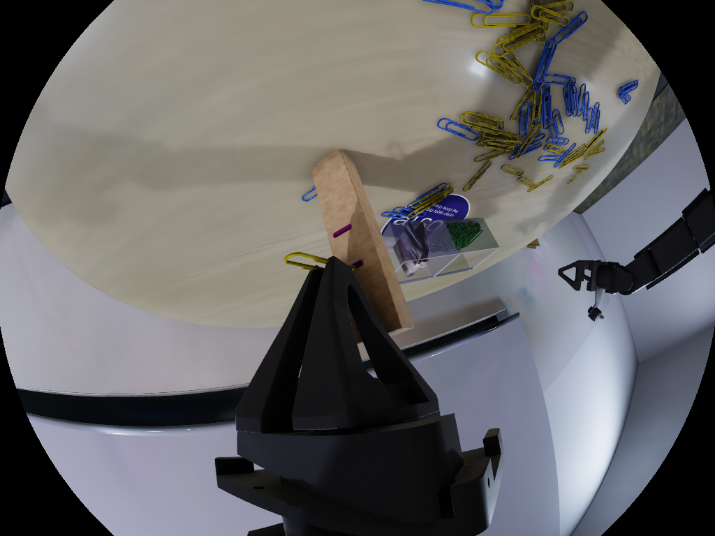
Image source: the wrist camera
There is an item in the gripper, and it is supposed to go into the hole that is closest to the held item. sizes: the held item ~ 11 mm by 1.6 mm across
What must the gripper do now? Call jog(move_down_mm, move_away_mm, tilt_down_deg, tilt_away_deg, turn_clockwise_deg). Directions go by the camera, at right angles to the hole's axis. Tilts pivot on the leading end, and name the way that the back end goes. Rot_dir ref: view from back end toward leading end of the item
jog(-2.6, 0.4, -5, 2, -1)
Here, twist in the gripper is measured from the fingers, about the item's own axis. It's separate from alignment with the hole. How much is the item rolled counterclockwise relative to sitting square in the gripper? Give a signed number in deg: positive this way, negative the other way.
-0.1
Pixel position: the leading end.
[351, 271]
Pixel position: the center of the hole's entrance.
[352, 267]
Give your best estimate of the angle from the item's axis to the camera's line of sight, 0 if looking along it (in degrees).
32.0
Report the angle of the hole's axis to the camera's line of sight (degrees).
33.8
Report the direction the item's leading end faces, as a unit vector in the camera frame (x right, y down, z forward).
[0.50, 0.12, 0.86]
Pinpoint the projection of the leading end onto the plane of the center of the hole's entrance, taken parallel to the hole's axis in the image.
[351, 271]
